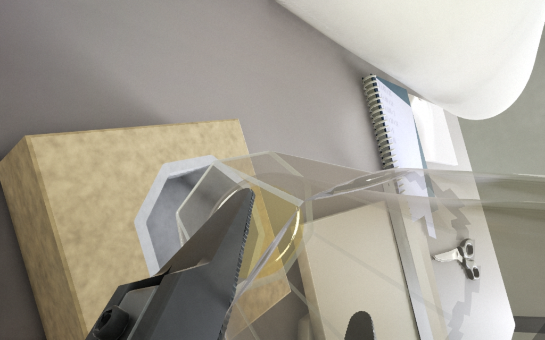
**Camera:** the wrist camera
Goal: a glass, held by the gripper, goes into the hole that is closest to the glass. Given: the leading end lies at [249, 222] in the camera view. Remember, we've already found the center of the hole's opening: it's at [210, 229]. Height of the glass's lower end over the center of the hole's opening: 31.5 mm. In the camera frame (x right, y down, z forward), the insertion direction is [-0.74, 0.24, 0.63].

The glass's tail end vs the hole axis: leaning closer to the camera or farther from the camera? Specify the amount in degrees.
closer, 26°
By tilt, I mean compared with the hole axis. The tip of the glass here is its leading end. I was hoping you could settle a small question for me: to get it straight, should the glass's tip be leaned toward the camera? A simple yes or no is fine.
Yes
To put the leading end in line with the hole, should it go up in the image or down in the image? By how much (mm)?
0 mm
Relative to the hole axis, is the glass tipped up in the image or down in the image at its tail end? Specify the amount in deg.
down, 23°
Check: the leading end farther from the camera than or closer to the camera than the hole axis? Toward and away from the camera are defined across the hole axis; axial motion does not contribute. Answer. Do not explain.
closer
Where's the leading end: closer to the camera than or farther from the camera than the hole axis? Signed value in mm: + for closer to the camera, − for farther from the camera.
4
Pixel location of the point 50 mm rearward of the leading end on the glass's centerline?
[312, 276]
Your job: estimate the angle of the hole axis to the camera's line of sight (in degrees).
39°
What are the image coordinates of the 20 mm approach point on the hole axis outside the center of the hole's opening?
[237, 223]
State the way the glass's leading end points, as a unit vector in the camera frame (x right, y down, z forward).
[-0.43, -0.19, 0.88]
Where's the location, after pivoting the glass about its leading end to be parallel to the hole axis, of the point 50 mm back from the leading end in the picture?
[353, 201]
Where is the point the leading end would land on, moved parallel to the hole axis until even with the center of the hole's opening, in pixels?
[204, 231]
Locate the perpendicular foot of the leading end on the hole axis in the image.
[255, 219]
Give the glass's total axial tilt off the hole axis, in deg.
34°
